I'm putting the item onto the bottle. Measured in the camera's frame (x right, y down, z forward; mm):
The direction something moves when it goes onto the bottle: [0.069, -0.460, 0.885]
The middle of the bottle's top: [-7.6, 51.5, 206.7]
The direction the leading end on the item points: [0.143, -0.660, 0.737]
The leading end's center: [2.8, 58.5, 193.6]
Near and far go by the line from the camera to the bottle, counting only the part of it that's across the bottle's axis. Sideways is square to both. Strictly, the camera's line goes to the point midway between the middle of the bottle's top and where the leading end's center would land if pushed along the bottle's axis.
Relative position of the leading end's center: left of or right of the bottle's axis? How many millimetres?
Right, 11.4 mm
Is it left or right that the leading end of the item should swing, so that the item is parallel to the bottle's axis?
Left
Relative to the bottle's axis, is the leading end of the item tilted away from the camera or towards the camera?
Towards
